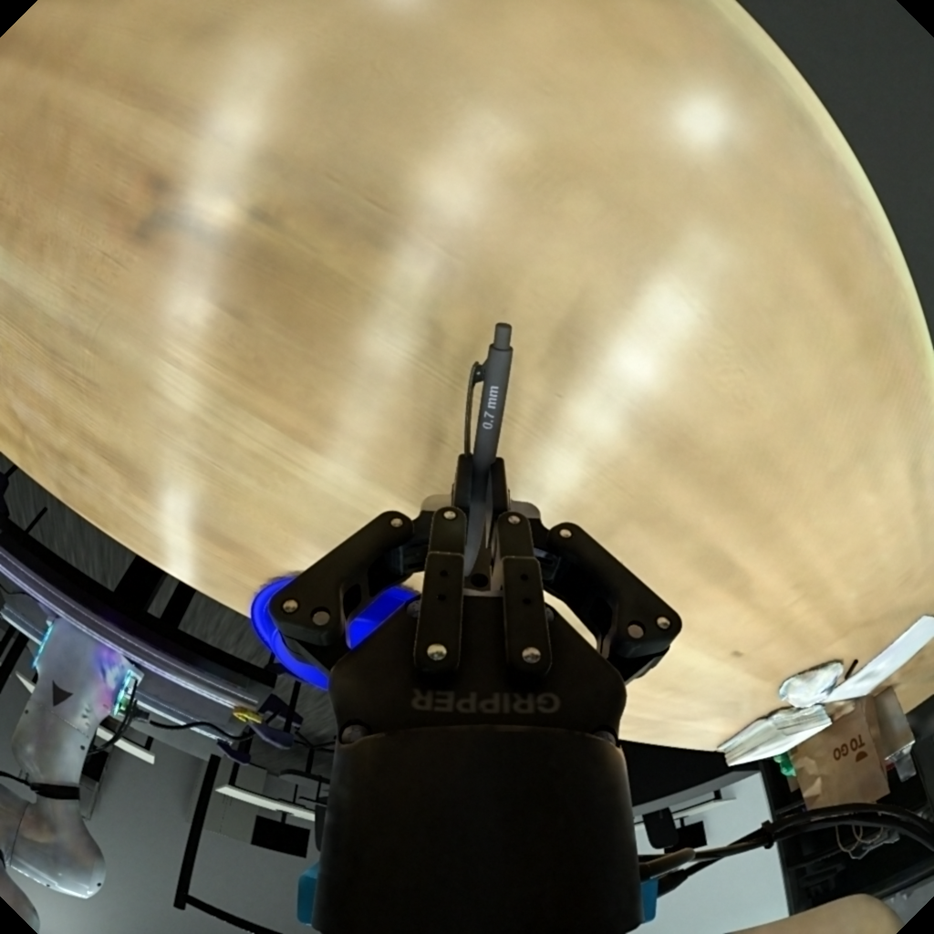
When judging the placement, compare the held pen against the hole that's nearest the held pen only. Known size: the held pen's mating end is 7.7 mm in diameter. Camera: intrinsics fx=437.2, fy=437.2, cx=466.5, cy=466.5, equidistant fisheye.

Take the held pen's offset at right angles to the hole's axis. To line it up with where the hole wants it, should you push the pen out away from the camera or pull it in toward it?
Pull in
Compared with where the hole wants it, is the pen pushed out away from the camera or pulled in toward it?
Pushed out
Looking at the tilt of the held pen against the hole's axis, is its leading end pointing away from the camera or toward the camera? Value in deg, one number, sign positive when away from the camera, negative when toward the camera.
0
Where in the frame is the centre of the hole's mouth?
(479, 580)
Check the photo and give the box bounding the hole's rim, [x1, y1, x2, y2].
[470, 573, 488, 587]
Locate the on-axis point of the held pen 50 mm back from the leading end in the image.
(475, 505)
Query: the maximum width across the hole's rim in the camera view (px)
18 px
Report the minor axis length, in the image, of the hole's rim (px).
14 px
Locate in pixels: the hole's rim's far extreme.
(480, 573)
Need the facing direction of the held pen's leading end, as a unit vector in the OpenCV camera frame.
[-0.09, 0.81, 0.58]
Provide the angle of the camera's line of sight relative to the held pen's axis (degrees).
40°
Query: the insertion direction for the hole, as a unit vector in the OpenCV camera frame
[-0.09, 0.80, 0.59]
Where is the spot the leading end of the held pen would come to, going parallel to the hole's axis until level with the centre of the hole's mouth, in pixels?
(465, 574)
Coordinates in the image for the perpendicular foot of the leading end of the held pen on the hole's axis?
(479, 579)
